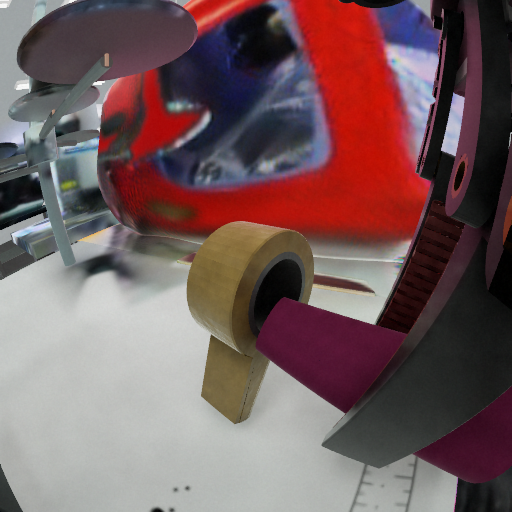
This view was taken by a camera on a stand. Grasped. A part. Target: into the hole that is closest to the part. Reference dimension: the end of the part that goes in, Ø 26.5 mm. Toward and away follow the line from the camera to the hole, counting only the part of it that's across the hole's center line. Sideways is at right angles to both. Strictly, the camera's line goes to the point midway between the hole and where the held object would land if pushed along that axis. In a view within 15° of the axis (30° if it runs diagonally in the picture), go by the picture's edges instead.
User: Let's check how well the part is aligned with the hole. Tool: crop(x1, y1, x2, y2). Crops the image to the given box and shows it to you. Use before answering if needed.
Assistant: crop(90, 190, 400, 500)
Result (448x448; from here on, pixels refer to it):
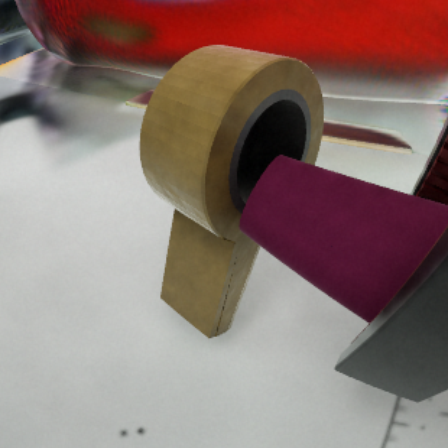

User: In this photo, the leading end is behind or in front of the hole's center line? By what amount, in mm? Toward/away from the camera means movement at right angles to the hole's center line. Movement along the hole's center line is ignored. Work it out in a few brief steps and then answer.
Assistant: Leading end at (262, 193), hole at (275, 155)
Gap along the axis ≈ 4.3 mm
Pushed straight in, it lands at (249, 187)
Its miss has a component of 11.1 px toward the viewer
Scale that way ≈ 2.03 px/mm
Offset = 11.1 / 2.03 = 5.5 mm
=> in front, 5.5 mm

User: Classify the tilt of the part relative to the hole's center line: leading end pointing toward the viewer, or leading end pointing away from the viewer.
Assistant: toward

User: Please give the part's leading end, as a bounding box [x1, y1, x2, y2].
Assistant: [238, 154, 283, 231]

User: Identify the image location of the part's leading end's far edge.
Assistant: (271, 193)

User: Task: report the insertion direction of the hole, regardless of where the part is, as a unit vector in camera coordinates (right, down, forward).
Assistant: [-0.74, -0.22, 0.64]

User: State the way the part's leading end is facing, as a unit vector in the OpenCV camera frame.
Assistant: [-0.84, -0.38, 0.37]

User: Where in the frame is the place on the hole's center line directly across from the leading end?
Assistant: (288, 160)
